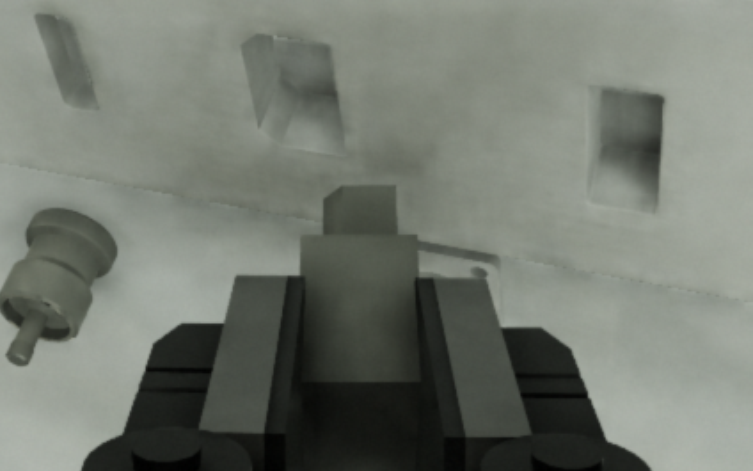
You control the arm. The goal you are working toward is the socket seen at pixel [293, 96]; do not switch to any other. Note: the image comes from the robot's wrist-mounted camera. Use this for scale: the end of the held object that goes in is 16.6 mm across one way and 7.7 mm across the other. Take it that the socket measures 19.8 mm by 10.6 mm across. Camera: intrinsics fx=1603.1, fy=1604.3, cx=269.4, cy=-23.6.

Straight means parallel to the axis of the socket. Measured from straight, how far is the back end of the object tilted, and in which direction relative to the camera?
11.6°, toward the camera

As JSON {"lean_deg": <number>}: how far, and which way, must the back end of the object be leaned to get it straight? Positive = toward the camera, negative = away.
{"lean_deg": -11.6}

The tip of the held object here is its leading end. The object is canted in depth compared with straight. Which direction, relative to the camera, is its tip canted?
Away from the camera

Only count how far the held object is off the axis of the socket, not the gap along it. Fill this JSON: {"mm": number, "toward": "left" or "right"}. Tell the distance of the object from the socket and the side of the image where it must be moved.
{"mm": 12.4, "toward": "left"}

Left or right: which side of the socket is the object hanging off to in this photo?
right

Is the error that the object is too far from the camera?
Yes

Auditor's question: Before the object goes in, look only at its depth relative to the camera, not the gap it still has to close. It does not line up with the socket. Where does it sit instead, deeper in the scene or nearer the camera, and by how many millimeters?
Deeper in the scene, 2.2 mm

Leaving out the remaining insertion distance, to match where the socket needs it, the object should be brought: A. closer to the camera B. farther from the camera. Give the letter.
A

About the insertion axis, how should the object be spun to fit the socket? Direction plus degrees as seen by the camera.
CCW 3.4°

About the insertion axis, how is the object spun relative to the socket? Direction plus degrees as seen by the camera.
CW 3.4°

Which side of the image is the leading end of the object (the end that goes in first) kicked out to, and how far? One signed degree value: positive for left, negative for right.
13.4°
